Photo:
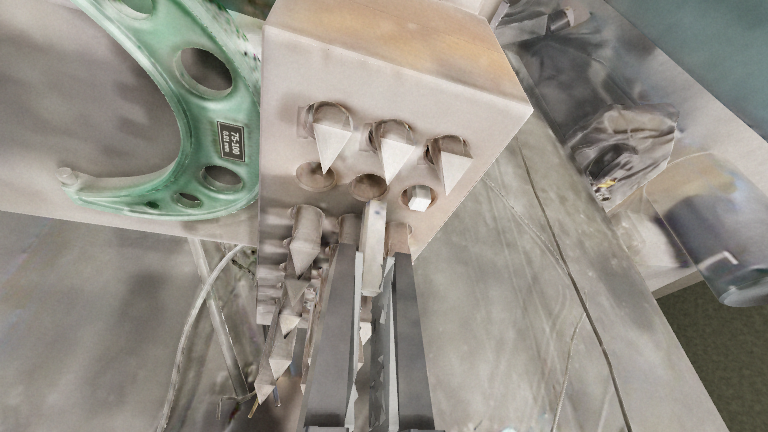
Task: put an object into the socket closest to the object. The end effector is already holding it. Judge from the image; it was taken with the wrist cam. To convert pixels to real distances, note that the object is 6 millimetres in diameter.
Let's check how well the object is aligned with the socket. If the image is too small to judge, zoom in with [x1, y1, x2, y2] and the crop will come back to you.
[280, 160, 430, 310]
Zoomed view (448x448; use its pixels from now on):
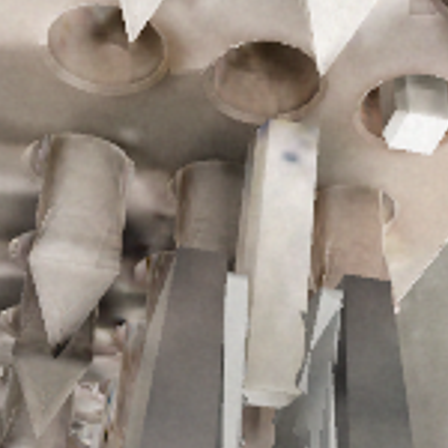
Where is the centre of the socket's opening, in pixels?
[265, 84]
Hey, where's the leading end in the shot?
[281, 135]
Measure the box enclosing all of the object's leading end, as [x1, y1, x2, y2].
[246, 115, 318, 153]
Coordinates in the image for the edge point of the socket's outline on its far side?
[265, 121]
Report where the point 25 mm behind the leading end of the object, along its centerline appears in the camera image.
[260, 378]
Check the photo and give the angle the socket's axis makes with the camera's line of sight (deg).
48°
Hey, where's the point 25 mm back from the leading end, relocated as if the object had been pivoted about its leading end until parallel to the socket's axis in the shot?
[280, 361]
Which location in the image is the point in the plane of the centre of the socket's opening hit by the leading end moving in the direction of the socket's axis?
[282, 84]
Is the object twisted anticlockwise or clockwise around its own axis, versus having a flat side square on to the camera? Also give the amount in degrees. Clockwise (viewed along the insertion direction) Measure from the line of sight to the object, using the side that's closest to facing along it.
clockwise, 13°
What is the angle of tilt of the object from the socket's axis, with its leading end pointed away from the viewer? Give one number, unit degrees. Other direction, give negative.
-10
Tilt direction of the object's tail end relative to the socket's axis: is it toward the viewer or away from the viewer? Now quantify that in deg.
away, 10°
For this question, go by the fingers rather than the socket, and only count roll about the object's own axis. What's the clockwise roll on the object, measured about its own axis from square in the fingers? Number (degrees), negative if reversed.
0
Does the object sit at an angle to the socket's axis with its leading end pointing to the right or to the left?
right
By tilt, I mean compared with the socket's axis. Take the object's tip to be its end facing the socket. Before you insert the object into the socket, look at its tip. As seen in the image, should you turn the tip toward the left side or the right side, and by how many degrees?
The left side, 4 degrees
